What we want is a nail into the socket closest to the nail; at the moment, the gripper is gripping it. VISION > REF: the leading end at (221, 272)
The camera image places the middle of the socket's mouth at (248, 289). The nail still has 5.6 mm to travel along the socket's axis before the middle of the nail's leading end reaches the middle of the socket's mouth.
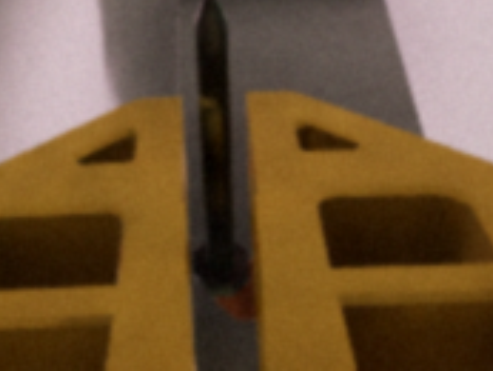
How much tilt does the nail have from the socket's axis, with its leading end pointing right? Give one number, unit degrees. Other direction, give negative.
-1

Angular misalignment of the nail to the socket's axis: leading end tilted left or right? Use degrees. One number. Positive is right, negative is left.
-1

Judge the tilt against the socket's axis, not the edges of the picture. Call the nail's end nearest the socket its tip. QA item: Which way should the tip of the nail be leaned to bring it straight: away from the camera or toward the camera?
The tip should be leaned 4° away from the camera.
